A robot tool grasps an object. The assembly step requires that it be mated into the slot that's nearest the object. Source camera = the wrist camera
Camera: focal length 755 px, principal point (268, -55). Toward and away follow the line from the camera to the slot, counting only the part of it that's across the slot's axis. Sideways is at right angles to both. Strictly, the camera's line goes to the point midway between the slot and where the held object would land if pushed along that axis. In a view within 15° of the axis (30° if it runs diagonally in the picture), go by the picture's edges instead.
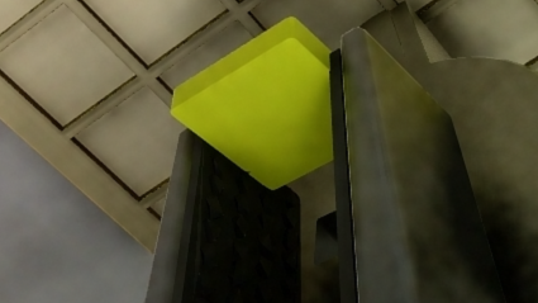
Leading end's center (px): (329, 150)
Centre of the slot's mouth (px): (386, 209)
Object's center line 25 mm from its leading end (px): (228, 64)
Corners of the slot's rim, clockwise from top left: (316, 219), (460, 151), (468, 198), (313, 266)
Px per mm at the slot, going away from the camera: 3.8
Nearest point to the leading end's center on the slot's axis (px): (331, 150)
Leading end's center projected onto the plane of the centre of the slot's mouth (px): (384, 209)

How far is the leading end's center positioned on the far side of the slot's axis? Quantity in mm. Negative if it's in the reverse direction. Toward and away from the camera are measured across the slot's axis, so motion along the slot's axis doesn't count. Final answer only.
0.5

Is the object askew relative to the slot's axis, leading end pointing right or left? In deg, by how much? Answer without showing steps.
Right, 6°

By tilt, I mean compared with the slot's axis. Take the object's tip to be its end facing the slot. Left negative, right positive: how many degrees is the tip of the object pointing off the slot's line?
6°

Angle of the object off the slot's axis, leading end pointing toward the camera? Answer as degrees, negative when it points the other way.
-7

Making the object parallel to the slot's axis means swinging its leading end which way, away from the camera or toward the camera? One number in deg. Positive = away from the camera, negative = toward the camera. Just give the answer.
-7

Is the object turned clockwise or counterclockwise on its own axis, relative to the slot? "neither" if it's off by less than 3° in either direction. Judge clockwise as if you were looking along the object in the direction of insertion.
neither
